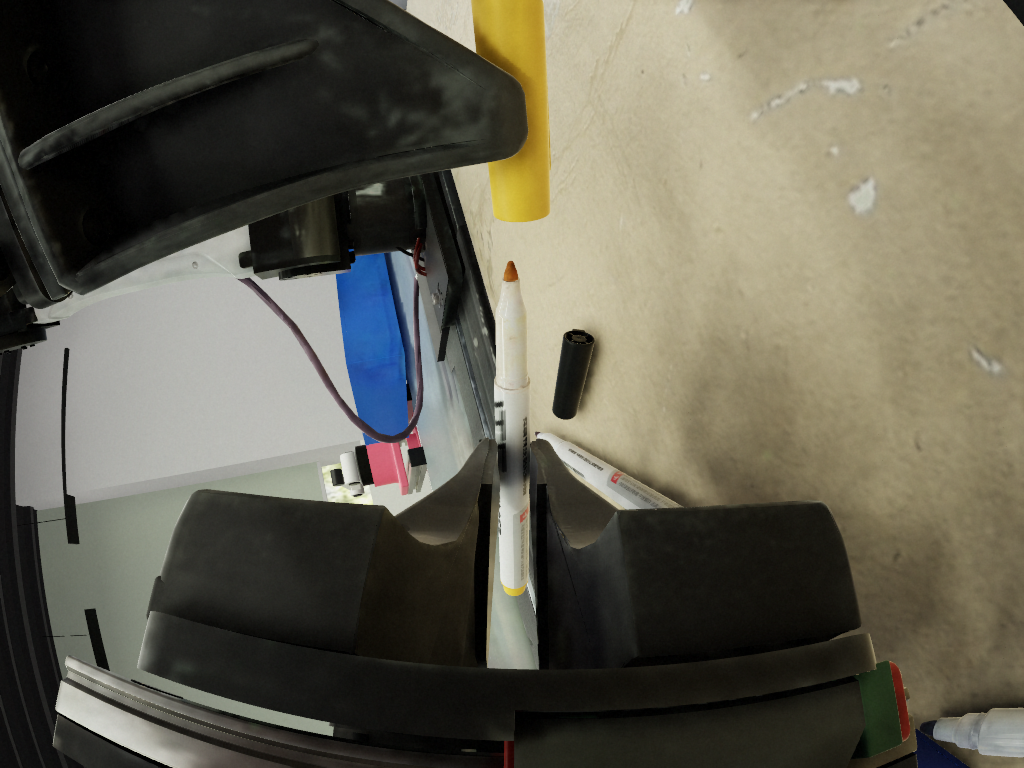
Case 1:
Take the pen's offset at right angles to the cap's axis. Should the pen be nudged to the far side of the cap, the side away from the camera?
No

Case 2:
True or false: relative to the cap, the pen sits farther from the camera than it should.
True

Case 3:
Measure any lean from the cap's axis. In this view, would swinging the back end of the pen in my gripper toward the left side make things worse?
Yes

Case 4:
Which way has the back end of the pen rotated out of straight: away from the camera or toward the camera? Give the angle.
Toward the camera, 5°

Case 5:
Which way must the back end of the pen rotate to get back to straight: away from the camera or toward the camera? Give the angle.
Away from the camera, 5°

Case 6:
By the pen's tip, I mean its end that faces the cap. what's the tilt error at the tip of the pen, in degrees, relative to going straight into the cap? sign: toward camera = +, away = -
-5°

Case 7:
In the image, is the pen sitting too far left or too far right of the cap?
Left

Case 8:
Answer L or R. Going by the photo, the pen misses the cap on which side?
L

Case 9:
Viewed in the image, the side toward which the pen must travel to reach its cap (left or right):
Right
